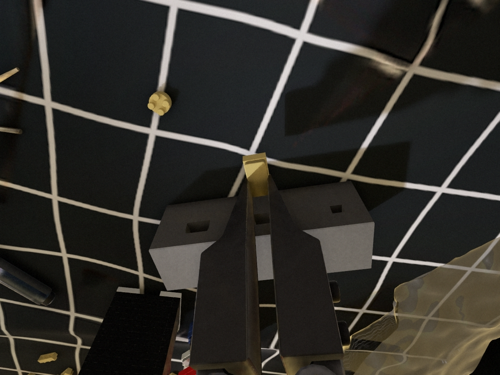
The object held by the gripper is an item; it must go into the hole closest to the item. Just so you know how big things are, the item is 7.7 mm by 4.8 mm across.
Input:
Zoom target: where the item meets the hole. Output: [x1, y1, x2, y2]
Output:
[210, 120, 330, 240]
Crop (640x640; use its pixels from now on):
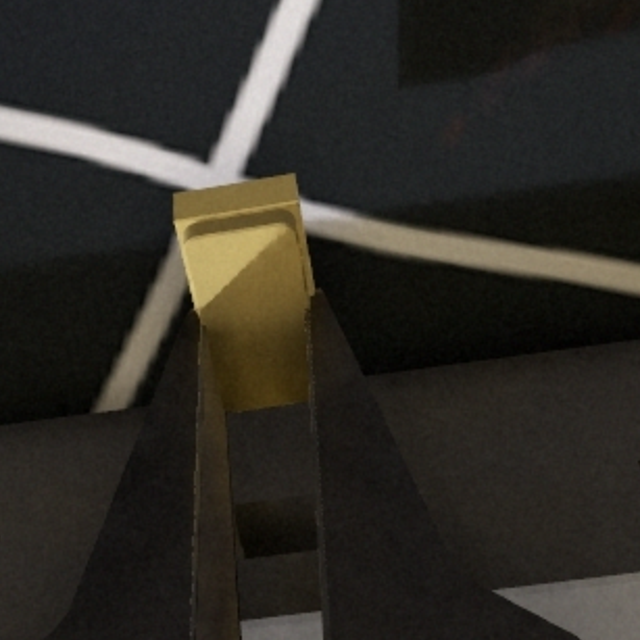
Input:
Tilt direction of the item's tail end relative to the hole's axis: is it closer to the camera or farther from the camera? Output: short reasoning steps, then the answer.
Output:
If it were straight, the item would be seen about 57° from end-on
It's seen about 48° from end-on
Its tail end leans 57 - 48 = 9° closer to the camera, so its leading end points farther from the camera
So: closer
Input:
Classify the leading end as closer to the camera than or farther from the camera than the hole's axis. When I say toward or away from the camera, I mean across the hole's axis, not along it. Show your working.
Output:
Leading end at (273, 387), hole at (297, 523)
Gap along the axis ≈ 14.3 mm
Pushed straight in, it lands at (300, 550)
Its miss has a component of 27.5 px closer to the camera
Scale that way ≈ 8.49 px/mm
Offset = 27.5 / 8.49 = 3.2 mm
So: closer
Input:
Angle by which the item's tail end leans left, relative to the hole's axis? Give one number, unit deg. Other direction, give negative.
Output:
+2
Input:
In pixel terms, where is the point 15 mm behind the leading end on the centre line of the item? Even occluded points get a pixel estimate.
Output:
(236, 210)
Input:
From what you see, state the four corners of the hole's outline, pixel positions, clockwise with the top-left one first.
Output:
(232, 504), (359, 488), (366, 543), (233, 560)
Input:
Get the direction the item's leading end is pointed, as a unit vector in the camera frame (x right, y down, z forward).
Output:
[0.18, 0.74, 0.65]
